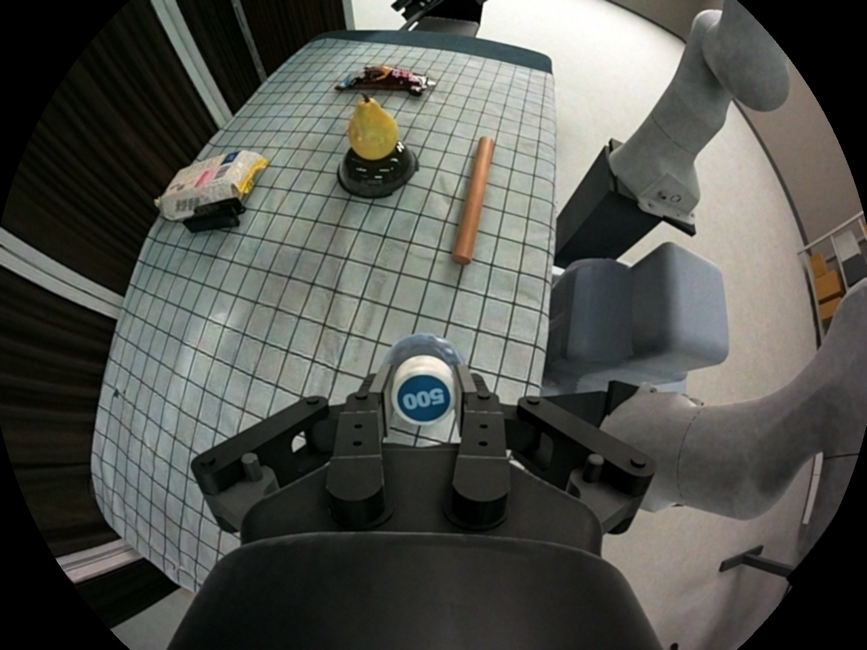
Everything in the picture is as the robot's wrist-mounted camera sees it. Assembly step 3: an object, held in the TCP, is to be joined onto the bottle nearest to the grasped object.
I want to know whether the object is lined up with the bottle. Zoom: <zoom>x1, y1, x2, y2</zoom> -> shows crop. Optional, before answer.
<zoom>360, 320, 490, 450</zoom>
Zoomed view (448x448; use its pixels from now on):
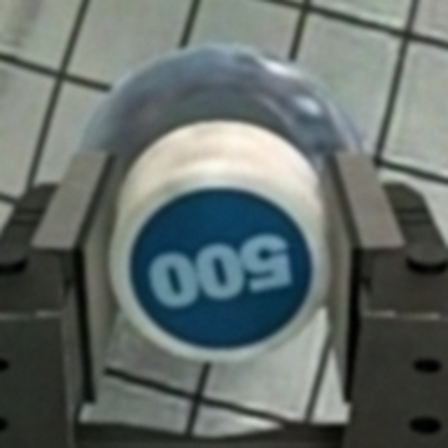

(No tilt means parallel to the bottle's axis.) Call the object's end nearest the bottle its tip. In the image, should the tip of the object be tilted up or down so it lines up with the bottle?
down

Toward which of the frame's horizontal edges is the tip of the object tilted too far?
Toward the top edge

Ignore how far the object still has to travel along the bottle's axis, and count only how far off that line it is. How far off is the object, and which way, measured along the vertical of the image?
9.2 mm toward the bottom

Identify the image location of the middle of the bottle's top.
(222, 167)

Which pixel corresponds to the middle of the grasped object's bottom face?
(221, 220)

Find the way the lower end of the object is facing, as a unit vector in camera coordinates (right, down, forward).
[-0.02, -0.22, 0.98]

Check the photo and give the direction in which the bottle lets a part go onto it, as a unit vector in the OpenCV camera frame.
[-0.04, 0.25, 0.97]

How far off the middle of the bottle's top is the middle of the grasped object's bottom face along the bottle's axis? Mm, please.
Unclear when looking along the axis: about 5 to 23 mm. A side view would help.

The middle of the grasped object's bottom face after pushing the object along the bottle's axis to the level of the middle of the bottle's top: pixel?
(221, 224)
